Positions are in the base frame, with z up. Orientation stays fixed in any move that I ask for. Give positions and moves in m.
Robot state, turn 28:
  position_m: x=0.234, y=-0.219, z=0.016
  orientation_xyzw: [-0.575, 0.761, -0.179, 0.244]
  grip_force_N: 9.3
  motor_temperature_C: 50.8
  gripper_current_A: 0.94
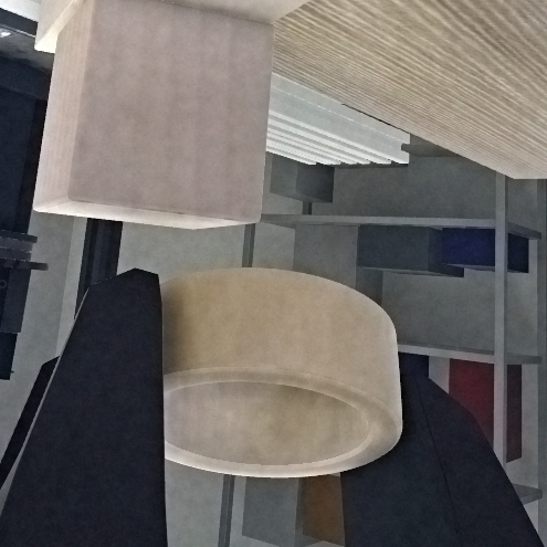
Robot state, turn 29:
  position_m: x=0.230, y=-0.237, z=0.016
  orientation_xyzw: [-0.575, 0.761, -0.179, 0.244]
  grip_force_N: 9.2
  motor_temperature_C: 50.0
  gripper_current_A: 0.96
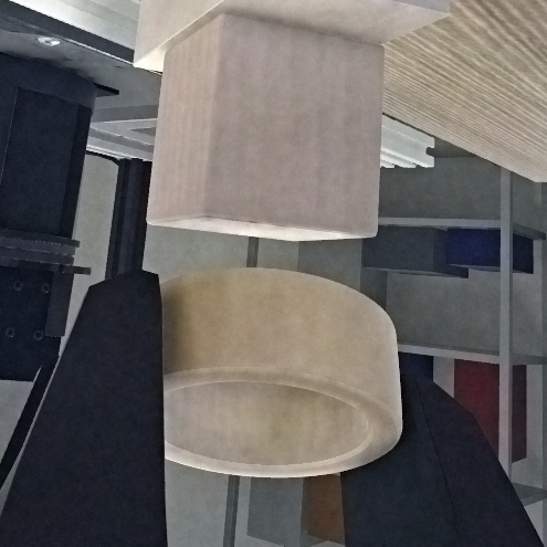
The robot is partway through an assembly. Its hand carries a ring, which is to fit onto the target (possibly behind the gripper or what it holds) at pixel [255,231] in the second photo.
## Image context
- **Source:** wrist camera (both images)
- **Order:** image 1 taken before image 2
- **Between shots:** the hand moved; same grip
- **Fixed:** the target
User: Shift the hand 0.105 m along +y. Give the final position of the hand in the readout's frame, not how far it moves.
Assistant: x=0.230, y=-0.132, z=0.016
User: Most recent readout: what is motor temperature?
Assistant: 50.0 C
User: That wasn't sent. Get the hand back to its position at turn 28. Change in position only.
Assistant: x=0.004, y=0.018, z=0.000
